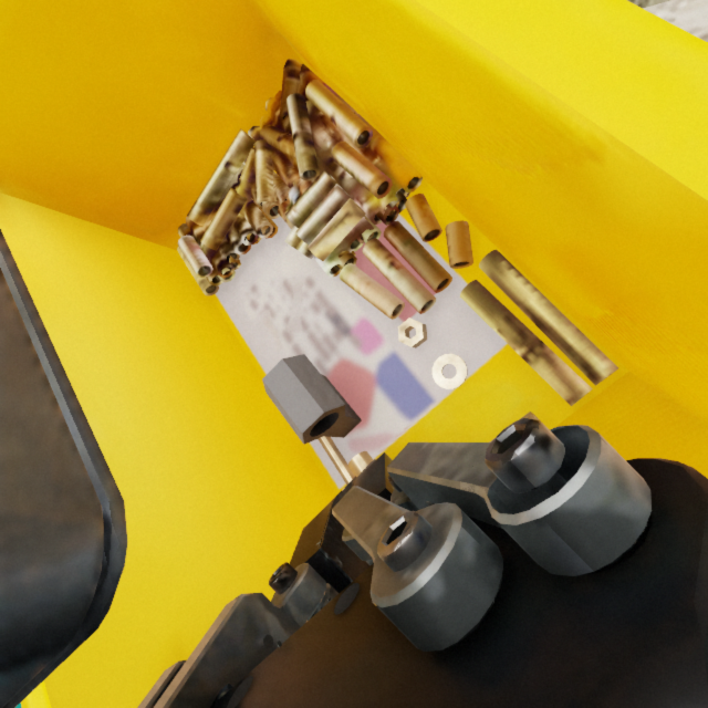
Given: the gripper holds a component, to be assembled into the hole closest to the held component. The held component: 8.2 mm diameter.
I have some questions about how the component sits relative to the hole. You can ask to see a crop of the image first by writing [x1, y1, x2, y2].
[280, 390, 400, 510]
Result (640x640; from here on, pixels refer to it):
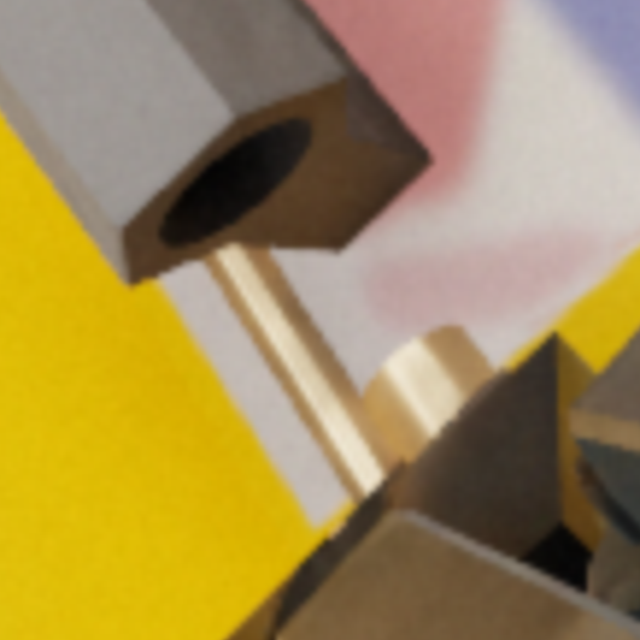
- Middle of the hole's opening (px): (237, 183)
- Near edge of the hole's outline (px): (217, 157)
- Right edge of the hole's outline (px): (312, 123)
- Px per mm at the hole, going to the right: 15.5
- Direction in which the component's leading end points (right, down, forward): [-0.57, -0.64, 0.52]
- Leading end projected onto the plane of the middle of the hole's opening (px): (281, 197)
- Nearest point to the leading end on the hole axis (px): (374, 362)

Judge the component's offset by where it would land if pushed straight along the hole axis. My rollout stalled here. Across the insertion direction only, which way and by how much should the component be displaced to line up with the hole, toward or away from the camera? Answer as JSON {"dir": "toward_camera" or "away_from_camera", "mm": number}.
{"dir": "toward_camera", "mm": 8.0}

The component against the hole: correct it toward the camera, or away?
toward the camera

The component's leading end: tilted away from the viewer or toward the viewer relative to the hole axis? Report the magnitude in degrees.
8° away
